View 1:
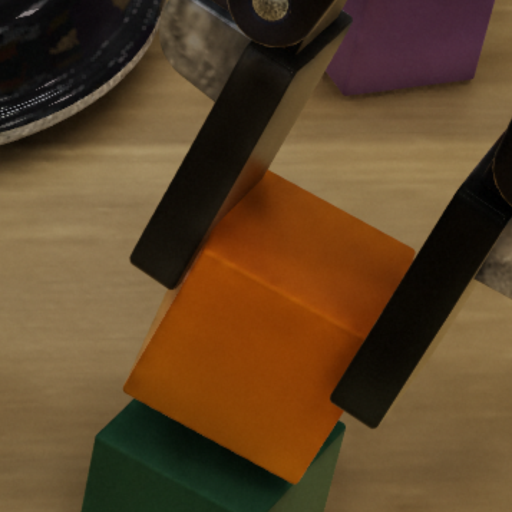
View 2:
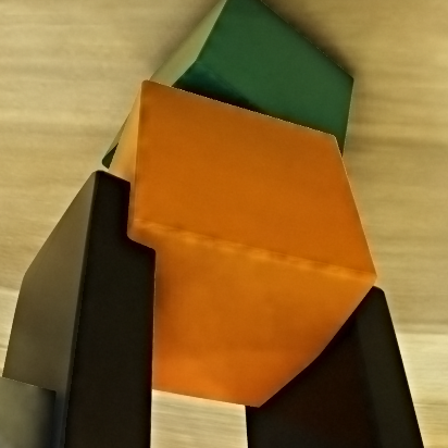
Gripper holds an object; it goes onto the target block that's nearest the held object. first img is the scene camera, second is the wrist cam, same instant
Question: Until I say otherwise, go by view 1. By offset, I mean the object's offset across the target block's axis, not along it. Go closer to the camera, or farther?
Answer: Closer.

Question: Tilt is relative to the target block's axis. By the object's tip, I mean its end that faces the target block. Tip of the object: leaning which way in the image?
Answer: Left

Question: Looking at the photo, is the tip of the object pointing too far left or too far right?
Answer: It's pointing too far left.

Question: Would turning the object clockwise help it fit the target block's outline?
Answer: Yes.

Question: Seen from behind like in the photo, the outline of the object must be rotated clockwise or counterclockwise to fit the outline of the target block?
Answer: clockwise

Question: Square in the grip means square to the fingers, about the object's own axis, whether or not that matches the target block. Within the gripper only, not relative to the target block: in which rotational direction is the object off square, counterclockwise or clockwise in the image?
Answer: Counterclockwise

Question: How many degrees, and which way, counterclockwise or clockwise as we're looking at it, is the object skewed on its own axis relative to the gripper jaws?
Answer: 11 degrees counterclockwise

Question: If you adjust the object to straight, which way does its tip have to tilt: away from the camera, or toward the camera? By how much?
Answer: Away from the camera, 6 degrees
